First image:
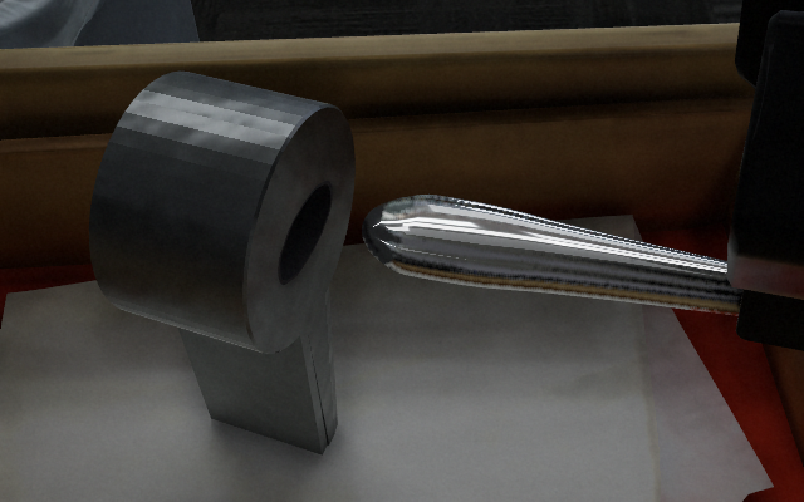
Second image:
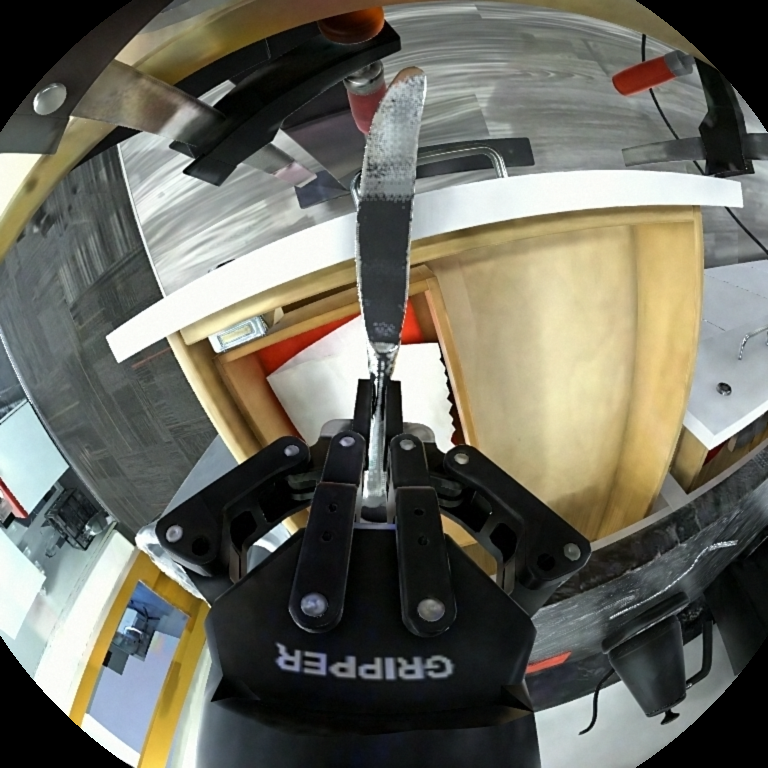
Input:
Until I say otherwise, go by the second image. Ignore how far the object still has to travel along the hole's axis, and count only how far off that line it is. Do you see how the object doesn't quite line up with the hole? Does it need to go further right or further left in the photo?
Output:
It needs to go further right.
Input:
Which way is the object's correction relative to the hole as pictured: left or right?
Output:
Right
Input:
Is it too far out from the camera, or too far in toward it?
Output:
Too far in toward the camera, 2.7 mm.
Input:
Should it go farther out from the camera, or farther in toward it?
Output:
Farther out from the camera, 2.7 mm.
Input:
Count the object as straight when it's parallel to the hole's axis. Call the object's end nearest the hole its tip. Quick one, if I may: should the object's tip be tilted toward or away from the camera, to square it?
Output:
Toward
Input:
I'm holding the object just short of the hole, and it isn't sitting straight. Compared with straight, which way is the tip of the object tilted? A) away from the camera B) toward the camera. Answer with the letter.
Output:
A
